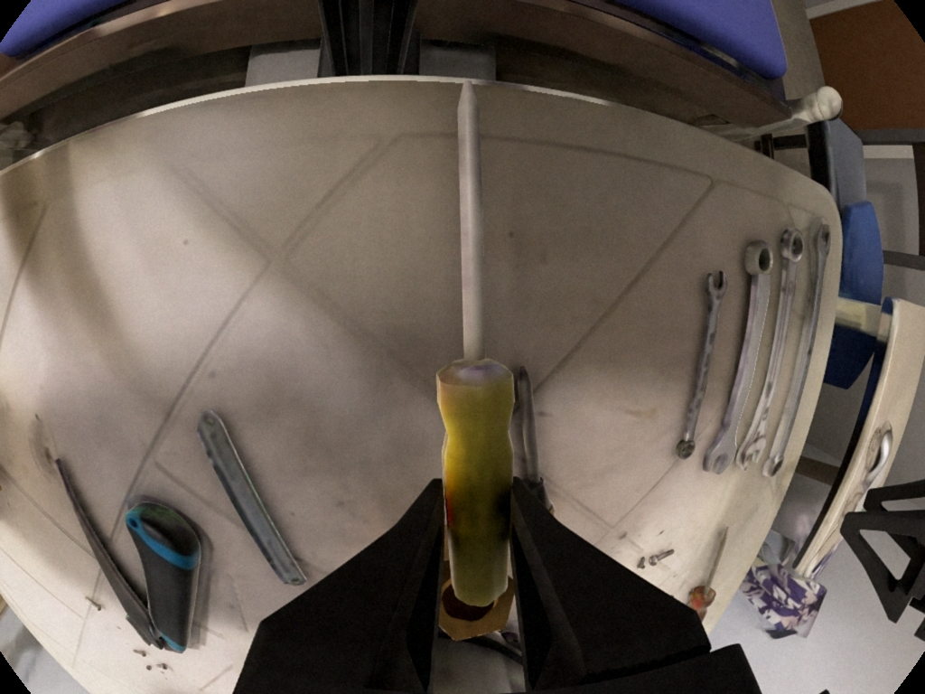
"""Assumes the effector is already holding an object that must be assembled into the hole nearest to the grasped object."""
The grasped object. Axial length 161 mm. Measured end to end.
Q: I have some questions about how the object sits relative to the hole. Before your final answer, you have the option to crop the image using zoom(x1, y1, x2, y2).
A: zoom(320, 404, 610, 694)
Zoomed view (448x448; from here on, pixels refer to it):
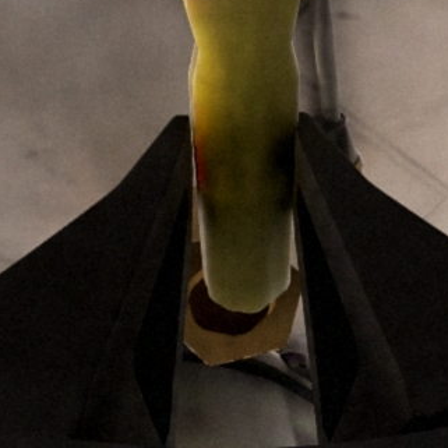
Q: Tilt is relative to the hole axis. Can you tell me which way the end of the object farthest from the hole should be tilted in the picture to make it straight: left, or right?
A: Right
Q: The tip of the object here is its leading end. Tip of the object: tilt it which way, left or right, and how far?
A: 3° to the left
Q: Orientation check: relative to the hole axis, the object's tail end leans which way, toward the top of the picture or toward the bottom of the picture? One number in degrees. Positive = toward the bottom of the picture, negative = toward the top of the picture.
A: -31
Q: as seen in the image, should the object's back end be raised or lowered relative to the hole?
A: it should be lowered.
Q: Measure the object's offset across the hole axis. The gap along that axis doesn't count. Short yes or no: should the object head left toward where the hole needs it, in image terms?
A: Yes
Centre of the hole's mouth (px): (231, 295)
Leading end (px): (247, 294)
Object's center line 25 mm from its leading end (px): (246, 224)
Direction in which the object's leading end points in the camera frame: [0.03, 0.97, 0.26]
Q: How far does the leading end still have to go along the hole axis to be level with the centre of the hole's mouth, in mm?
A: Unclear when looking along the axis: probably 0 to 12 mm. A side view would settle it.
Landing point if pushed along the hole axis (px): (246, 295)
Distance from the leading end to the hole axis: 3.7 mm
